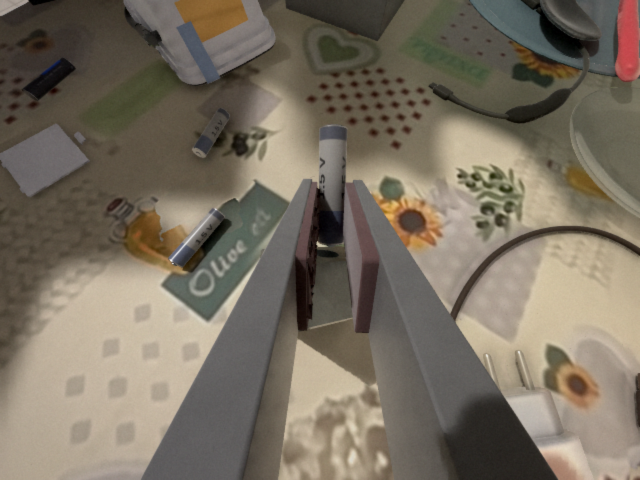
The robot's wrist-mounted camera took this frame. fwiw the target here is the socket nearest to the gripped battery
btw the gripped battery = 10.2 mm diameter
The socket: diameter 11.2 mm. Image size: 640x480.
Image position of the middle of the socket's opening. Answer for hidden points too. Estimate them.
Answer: (324,253)

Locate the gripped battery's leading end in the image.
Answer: (330,246)

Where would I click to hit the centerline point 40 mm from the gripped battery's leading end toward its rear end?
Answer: (333,139)

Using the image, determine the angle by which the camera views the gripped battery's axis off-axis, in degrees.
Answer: 78°

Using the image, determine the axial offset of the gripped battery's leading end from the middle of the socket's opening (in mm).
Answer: 3 mm

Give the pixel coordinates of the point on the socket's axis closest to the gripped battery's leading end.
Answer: (325,245)

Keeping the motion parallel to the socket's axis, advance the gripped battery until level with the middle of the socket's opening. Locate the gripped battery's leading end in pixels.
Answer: (329,254)

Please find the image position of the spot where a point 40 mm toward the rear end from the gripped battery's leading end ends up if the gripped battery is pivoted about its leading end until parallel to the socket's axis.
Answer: (343,139)

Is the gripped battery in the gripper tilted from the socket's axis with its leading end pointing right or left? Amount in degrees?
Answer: Right, 5°

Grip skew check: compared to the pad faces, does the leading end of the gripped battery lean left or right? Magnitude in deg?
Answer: Right, 1°

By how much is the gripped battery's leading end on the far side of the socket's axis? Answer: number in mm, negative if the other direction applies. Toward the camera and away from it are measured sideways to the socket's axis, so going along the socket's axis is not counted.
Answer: 0

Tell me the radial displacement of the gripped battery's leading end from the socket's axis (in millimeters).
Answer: 2 mm
